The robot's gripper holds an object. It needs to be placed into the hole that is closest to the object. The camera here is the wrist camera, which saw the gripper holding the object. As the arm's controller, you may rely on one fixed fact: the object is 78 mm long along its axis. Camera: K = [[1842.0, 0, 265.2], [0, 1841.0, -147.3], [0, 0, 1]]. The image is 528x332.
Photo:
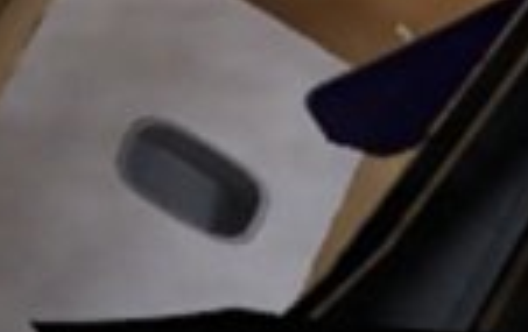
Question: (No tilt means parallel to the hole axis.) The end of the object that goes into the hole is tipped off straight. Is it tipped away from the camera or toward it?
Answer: toward
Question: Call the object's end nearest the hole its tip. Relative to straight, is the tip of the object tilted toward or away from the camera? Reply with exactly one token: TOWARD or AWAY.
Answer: TOWARD
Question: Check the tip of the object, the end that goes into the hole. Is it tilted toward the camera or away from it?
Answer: Toward the camera
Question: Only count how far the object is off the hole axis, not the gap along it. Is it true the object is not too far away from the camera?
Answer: No
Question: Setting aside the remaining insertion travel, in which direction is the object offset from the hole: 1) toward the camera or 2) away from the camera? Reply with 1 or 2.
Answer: 2
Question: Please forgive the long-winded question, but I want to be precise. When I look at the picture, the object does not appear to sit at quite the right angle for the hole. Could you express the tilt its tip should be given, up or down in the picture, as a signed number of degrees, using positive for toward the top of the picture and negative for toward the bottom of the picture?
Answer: +3°
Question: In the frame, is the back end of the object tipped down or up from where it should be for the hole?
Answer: up
